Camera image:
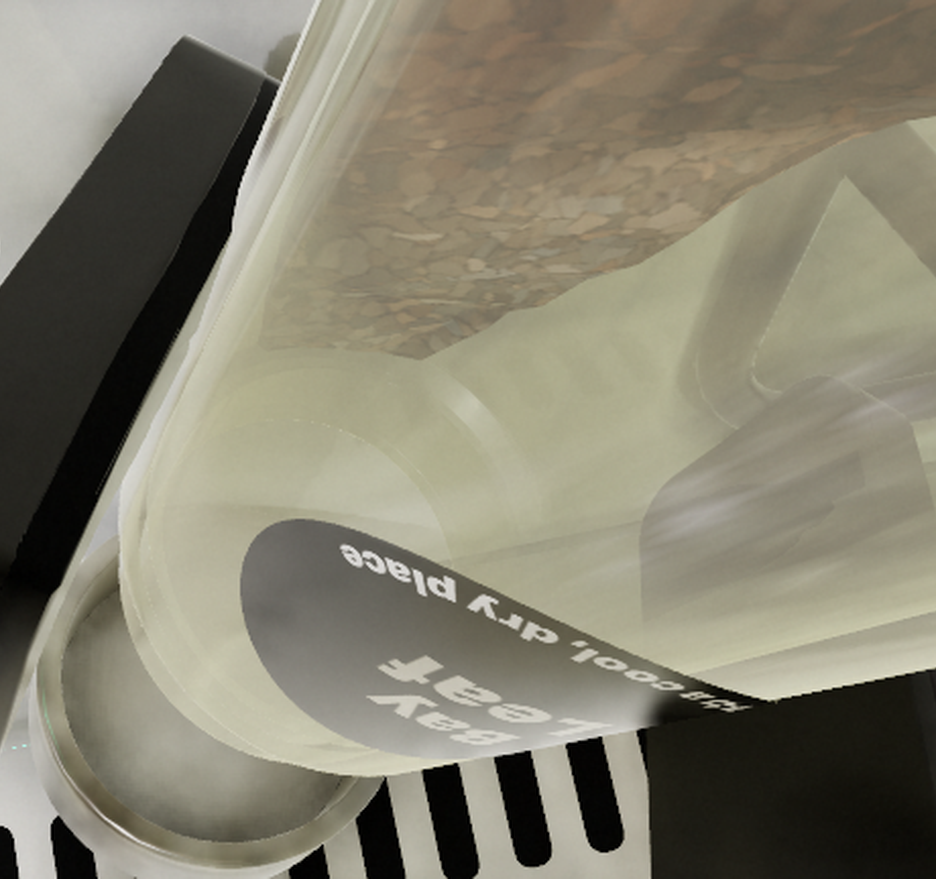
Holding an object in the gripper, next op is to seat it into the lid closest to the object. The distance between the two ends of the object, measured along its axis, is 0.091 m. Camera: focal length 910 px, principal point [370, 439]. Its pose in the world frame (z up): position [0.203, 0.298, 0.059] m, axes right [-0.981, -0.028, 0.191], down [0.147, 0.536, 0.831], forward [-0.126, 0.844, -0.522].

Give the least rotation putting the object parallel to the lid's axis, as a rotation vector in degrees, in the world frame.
[11, -4, 0]
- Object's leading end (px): [305, 572]
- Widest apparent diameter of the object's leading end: 367 px
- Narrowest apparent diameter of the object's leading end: 337 px
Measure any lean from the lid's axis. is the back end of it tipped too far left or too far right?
right
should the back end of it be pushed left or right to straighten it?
left
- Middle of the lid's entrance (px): [235, 664]
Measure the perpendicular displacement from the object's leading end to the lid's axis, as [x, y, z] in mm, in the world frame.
[3.2, -1.1, 2.7]
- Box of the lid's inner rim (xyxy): [63, 521, 387, 839]
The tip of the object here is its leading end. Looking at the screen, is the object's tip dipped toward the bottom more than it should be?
No
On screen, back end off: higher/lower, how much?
Lower, 11°
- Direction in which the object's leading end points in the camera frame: [-0.38, 0.39, 0.84]
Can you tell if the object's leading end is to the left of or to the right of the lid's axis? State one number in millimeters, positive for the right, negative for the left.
2.8
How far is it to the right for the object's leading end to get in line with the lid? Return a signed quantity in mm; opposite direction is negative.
-2.8
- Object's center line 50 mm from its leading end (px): [578, 342]
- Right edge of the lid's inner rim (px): [390, 686]
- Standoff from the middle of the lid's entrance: 18.5 mm
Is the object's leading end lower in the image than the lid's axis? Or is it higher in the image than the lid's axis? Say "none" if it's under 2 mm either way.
Higher
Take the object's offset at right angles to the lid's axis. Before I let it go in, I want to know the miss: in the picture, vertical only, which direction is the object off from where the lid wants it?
Up
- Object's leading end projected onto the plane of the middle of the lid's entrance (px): [260, 641]
